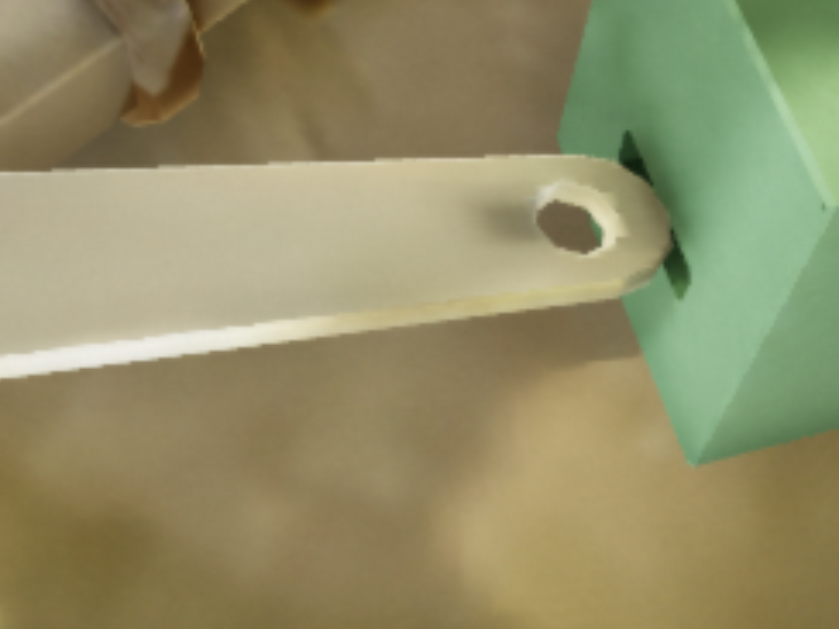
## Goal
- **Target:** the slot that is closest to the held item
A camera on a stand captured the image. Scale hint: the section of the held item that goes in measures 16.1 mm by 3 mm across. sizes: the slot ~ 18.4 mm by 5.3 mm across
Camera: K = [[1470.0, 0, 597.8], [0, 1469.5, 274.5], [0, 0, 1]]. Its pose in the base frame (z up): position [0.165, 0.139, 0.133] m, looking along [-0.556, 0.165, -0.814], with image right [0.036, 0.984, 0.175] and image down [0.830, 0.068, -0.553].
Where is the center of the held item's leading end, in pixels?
(665, 219)

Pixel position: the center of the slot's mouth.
(653, 214)

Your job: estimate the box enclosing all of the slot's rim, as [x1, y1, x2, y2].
[617, 125, 692, 305]

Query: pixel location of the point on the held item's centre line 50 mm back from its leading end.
(119, 262)

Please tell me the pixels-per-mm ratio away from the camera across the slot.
3.7

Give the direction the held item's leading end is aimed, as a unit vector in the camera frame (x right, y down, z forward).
[0.90, -0.09, 0.43]

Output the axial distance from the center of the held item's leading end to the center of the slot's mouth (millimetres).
1.1 mm

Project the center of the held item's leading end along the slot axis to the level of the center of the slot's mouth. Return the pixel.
(675, 217)

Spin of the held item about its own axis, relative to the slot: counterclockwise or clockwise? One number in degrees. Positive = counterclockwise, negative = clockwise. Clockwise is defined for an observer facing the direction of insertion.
-1

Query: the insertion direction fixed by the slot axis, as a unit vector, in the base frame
[-0.30, 0.95, 0.00]

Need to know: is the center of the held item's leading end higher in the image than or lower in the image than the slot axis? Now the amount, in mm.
lower, 0.7 mm

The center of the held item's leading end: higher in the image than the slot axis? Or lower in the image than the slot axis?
lower

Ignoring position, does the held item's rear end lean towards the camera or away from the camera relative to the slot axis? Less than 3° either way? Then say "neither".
towards

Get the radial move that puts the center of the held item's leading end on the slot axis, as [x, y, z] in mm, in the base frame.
[-3.4, -1.1, -4.3]

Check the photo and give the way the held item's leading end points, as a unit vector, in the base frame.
[-0.28, 0.95, -0.14]

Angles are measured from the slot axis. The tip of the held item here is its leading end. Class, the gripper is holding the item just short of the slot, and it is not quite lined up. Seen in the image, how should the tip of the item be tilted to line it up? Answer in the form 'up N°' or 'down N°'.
up 5°

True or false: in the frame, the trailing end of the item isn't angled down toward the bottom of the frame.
True

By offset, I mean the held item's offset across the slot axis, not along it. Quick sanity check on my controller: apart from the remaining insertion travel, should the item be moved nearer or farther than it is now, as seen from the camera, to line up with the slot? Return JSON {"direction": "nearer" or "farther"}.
{"direction": "farther"}

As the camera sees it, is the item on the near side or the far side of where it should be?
the near side
